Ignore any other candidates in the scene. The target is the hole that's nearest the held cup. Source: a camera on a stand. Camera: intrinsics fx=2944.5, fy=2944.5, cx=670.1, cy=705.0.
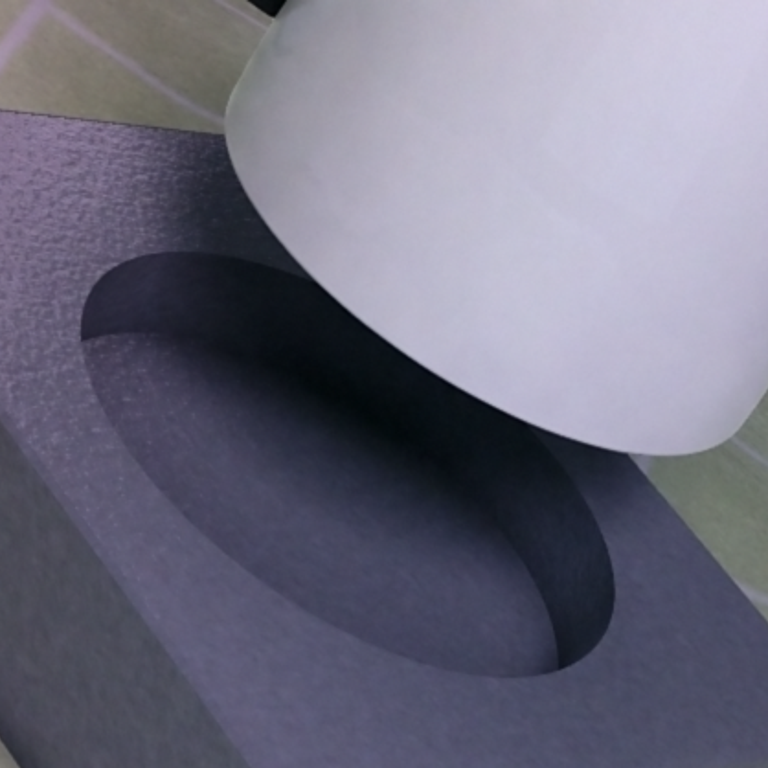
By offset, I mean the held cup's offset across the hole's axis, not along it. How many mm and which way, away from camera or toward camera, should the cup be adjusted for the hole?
17 mm toward the camera.

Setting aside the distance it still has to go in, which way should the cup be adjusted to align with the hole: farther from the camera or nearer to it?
Nearer

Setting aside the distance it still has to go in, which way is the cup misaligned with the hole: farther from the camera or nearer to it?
Farther

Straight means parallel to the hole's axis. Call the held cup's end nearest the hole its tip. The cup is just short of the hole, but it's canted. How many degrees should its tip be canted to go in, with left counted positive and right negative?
+2°

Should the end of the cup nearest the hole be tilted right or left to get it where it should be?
left

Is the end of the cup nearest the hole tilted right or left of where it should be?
right
